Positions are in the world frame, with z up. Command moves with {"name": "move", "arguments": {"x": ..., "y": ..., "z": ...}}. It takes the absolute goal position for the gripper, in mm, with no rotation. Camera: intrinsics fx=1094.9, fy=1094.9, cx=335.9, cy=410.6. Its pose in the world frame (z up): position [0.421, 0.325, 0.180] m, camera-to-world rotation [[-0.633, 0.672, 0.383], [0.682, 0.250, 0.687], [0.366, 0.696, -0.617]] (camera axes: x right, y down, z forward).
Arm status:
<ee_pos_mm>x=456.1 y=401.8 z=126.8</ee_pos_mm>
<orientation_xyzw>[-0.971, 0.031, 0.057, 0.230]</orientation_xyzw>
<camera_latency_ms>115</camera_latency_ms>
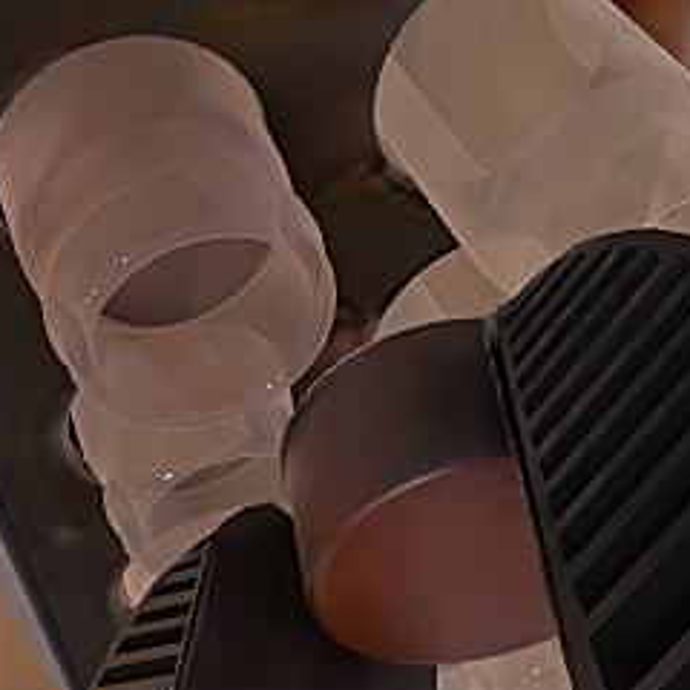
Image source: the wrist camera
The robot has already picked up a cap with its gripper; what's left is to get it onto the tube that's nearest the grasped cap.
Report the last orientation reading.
[-0.971, 0.031, 0.057, 0.230]

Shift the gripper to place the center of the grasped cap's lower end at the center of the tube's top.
{"name": "move", "arguments": {"x": 463.8, "y": 385.2, "z": 111.4}}

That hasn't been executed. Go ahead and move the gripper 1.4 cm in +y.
{"name": "move", "arguments": {"x": 456.1, "y": 415.8, "z": 126.8}}
